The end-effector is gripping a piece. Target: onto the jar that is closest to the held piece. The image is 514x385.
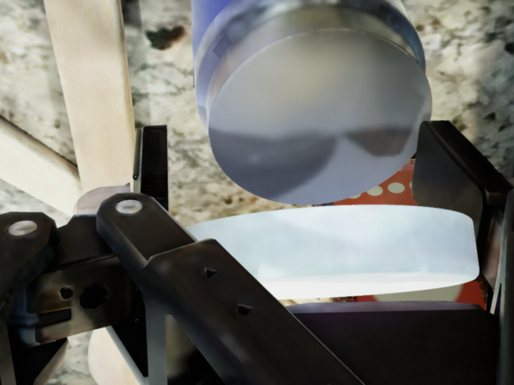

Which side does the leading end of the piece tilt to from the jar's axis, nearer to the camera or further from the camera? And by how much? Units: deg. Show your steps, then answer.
If it were straight, the piece would be seen about 49° from end-on
It's seen about 81° from end-on
Its rear end leans 81 - 49 = 32° further from the camera, so its leading end points nearer to the camera
So: nearer, 32°
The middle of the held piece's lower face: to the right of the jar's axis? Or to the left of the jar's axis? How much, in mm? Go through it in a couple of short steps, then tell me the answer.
Leading end at (311, 234), jar at (319, 126)
Gap along the axis ≈ 35.5 mm
Pushed straight on, it lands at (288, 133)
Its miss has a component of 32.3 px to the left
Scale that way ≈ 3.88 px/mm
Offset = 32.3 / 3.88 = 8.3 mm
So: left, 8.3 mm
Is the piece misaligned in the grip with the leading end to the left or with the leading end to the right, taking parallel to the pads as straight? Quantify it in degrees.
0°
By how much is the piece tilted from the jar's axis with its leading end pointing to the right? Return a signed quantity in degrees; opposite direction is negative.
9
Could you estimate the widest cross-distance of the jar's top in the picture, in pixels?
229 px
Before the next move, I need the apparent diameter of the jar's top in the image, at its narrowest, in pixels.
173 px
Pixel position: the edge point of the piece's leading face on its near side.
(280, 207)
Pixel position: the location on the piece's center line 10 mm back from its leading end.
(315, 281)
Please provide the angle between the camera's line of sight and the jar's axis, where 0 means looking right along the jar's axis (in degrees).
40°
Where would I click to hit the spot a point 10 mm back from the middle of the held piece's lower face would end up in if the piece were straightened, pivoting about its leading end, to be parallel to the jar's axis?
(319, 271)
